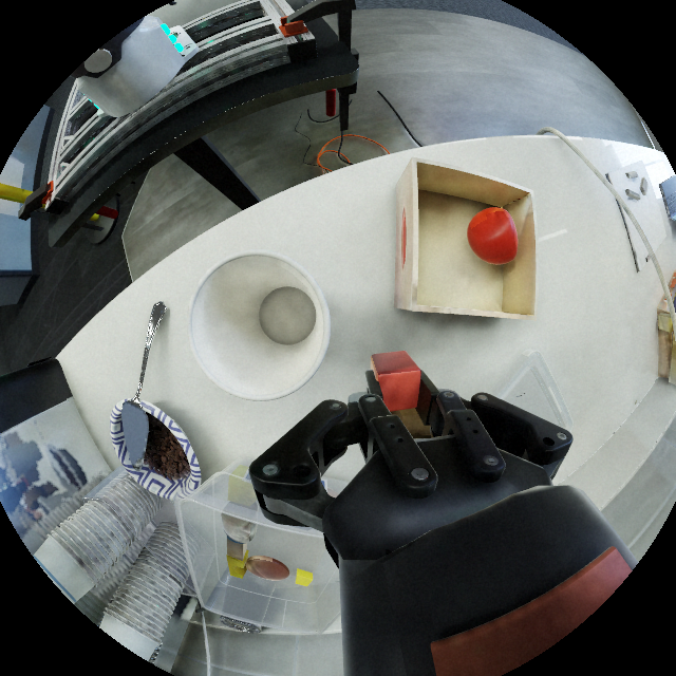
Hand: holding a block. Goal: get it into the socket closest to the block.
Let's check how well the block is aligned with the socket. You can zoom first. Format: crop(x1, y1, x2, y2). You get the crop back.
crop(330, 330, 500, 500)
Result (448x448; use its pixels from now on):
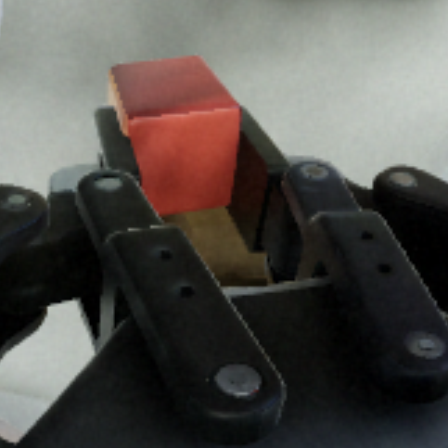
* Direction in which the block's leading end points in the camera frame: [0.06, 0.96, 0.27]
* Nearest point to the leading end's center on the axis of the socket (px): (239, 166)

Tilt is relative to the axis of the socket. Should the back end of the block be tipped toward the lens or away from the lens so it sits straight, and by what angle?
Away from the lens, 7.8°

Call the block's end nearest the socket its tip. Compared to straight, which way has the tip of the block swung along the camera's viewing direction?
Away from the camera
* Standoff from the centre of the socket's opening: 11.4 mm

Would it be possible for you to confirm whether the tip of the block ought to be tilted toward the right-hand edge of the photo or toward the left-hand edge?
It ought to be tilted toward the left-hand edge.

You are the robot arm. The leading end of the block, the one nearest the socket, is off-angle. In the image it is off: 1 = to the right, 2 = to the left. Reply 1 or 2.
1
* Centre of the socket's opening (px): (235, 203)
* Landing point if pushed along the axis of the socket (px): (163, 220)

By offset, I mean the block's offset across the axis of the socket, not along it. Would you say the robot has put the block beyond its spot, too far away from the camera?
No

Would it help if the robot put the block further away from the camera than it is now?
Yes
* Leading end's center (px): (167, 181)
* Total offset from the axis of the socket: 25.2 mm
